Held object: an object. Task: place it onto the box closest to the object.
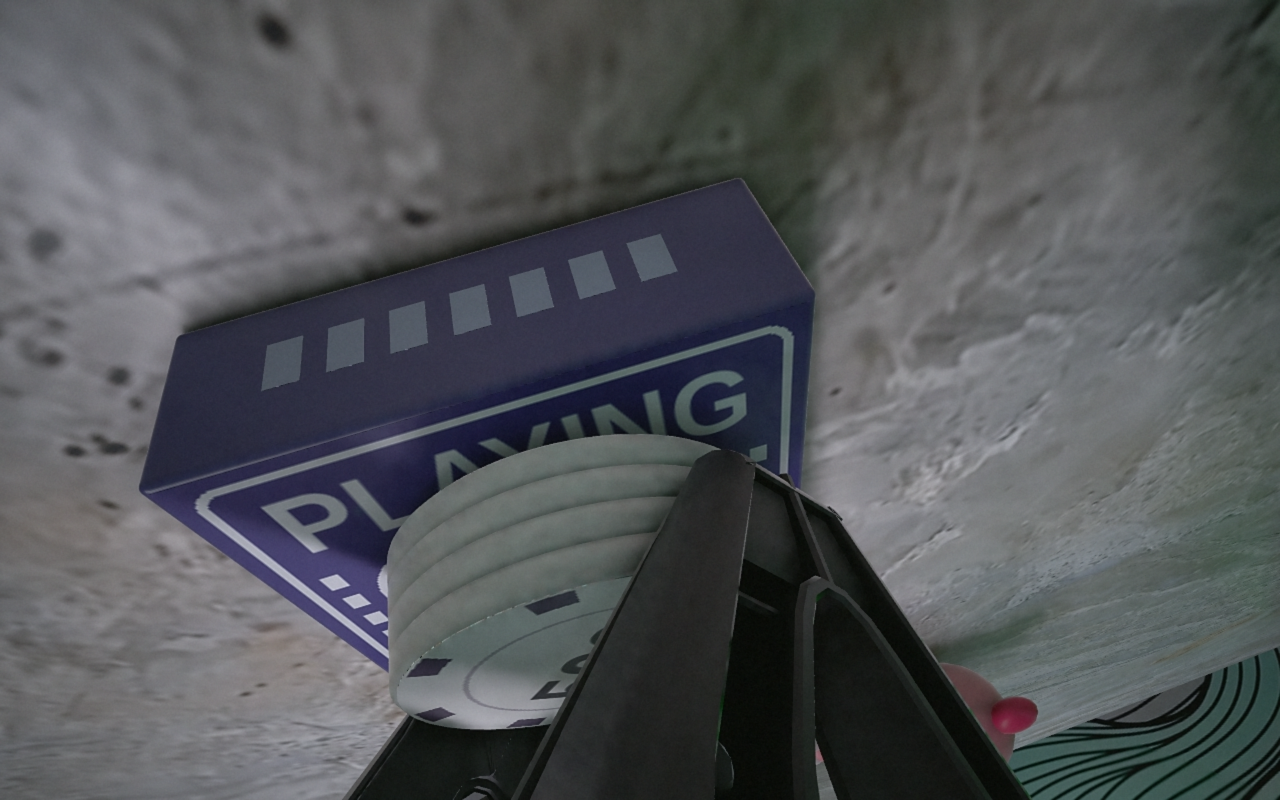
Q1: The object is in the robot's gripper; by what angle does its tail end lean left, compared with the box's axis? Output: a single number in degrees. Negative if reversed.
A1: 1
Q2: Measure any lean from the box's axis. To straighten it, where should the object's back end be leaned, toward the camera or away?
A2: It should be leaned toward the camera.
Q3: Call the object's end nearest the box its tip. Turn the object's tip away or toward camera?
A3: away
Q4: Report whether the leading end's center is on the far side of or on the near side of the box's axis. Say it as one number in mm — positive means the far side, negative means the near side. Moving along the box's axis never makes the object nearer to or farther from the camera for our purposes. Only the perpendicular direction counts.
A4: -21.1
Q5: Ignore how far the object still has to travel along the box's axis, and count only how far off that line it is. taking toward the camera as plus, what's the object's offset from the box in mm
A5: +21.1 mm
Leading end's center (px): [581, 540]
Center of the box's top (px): [589, 597]
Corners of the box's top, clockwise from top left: [129, 491], [822, 290], [790, 644], [479, 743]
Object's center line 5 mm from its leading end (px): [590, 583]
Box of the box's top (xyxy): [129, 290, 822, 743]
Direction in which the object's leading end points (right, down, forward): [-0.23, -0.77, 0.59]
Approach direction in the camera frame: [-0.25, -0.74, 0.63]
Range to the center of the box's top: 9.8 cm
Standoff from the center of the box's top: 3.1 mm
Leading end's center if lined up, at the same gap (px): [594, 618]
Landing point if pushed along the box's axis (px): [576, 517]
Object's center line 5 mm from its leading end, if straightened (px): [590, 582]
